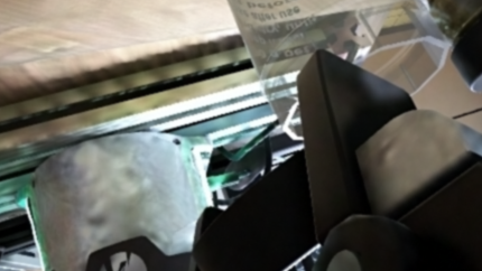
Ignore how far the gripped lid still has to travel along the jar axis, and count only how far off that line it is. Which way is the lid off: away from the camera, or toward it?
toward
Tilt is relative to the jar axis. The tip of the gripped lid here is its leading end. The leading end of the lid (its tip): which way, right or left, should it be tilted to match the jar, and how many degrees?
Right, 14.4°
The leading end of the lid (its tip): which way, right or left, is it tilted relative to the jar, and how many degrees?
Left, 14.4°
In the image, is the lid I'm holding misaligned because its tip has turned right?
No
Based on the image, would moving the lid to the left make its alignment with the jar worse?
Yes
